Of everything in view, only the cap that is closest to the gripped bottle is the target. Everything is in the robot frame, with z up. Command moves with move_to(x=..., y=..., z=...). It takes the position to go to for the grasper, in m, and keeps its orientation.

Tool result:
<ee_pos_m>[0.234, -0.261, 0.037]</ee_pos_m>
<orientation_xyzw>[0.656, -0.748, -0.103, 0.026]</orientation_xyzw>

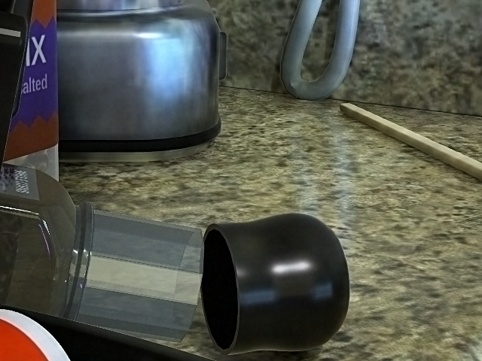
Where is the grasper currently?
[0.234, -0.261, 0.037]
